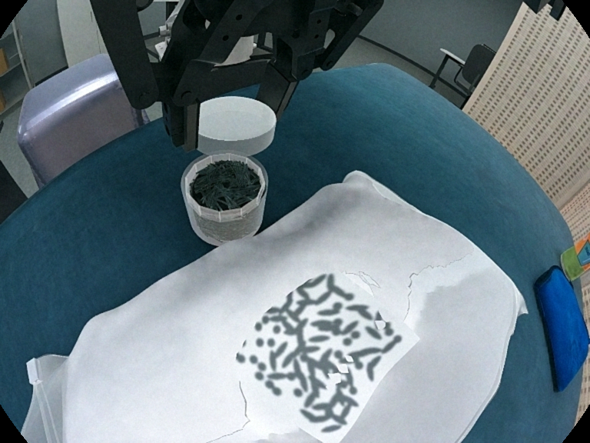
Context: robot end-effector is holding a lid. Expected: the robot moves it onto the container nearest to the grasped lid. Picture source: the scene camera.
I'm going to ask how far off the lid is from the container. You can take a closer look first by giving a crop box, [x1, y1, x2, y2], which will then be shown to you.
[130, 50, 320, 240]
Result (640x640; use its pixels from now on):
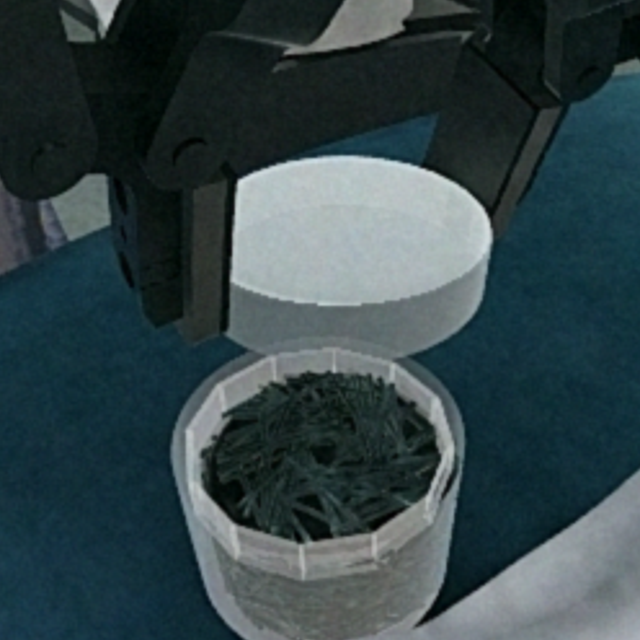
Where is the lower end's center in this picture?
(341, 273)
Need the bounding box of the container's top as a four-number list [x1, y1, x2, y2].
[184, 348, 451, 549]
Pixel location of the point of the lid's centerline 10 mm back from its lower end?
(343, 228)
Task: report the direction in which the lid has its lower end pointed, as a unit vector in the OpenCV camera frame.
[-0.19, 0.57, 0.80]
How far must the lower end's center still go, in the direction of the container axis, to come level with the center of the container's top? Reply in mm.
12.8 mm
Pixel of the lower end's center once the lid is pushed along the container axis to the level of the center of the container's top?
(340, 325)
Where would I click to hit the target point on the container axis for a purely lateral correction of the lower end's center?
(316, 383)
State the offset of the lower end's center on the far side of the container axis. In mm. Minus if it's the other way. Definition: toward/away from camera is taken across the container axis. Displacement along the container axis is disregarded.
30.3
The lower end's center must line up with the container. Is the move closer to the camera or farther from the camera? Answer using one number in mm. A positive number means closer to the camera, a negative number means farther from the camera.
30.3
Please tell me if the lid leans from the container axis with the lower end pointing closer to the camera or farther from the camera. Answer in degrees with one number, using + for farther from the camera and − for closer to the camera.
-1
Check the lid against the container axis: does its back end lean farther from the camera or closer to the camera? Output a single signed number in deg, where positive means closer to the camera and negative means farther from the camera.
-1
